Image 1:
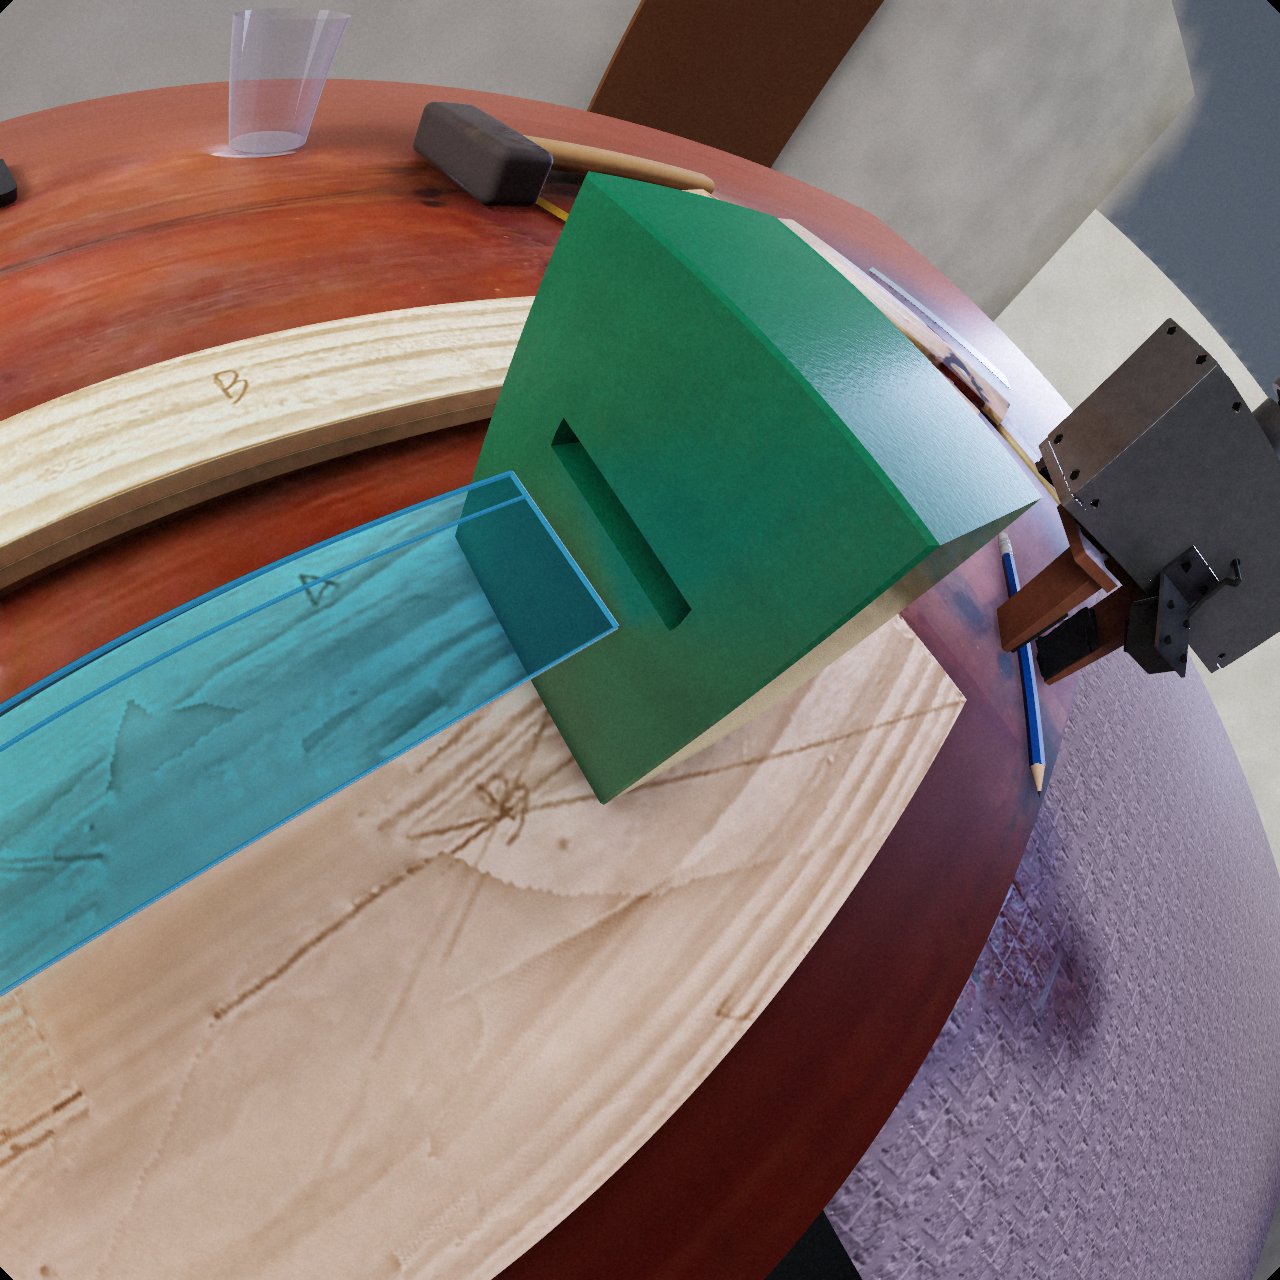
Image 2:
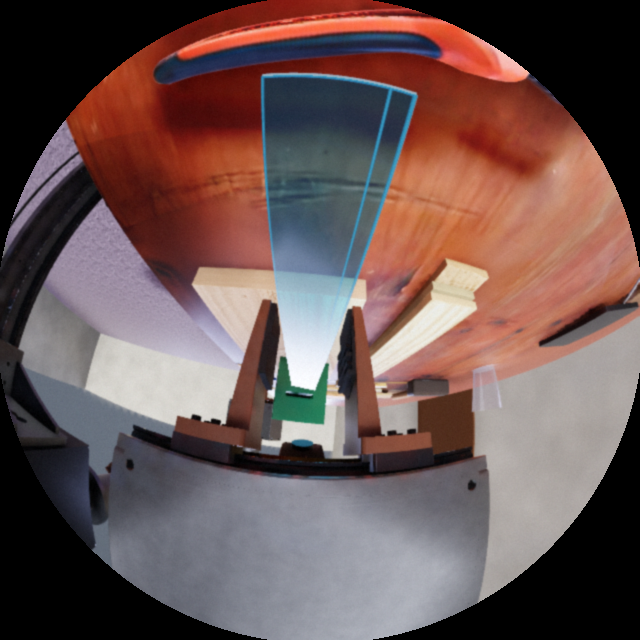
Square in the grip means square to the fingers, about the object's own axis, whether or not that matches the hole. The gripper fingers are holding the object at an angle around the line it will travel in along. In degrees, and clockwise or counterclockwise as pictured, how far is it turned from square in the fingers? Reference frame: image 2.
8 degrees, clockwise

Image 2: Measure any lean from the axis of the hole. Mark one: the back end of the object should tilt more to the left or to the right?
right

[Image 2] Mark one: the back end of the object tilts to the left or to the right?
left

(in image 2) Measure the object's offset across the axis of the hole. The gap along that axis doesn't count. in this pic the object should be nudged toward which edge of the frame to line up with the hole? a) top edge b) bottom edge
b

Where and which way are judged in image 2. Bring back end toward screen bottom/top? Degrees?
Toward screen bottom, 2°

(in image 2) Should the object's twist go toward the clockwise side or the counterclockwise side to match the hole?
counterclockwise

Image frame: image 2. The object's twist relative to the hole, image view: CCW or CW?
CW

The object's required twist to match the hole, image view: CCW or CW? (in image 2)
CCW

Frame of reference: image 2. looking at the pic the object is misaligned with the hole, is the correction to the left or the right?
to the left

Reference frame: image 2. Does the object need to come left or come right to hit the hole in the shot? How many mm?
Left, 4.9 mm
